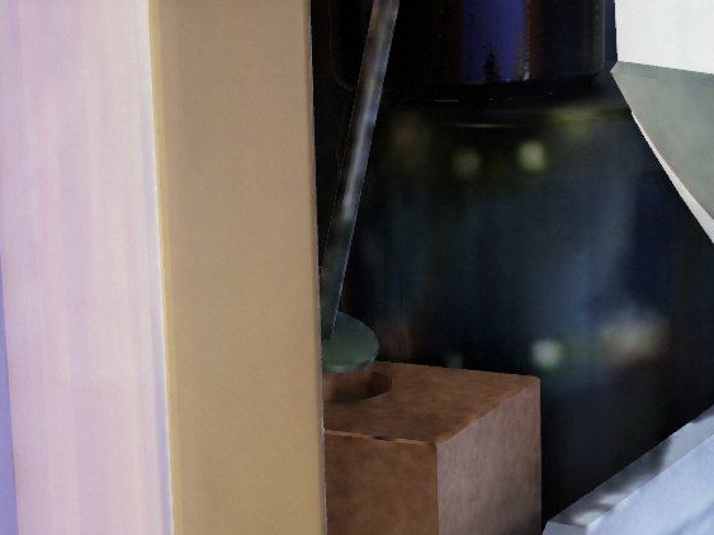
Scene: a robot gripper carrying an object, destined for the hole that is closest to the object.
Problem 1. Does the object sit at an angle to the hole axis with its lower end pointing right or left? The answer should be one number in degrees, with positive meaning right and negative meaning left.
-12
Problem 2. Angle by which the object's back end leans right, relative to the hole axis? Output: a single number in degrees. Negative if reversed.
12
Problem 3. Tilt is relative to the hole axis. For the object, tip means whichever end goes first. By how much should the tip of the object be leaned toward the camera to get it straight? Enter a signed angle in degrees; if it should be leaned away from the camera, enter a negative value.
15°
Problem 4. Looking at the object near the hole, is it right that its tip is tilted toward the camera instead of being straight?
No
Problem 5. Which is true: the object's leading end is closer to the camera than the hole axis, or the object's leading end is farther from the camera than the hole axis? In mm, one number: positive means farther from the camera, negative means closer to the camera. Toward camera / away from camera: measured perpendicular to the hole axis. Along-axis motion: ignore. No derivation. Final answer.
-1.5
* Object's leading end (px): [318, 342]
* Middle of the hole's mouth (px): [327, 385]
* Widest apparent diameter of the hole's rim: 133 px
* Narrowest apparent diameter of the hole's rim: 36 px
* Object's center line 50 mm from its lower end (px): [360, 135]
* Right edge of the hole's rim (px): [393, 382]
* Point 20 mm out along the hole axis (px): [323, 296]
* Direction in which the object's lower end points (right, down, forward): [-0.17, 0.87, 0.47]
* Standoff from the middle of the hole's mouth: 10.1 mm
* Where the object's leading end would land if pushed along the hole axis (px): [320, 387]
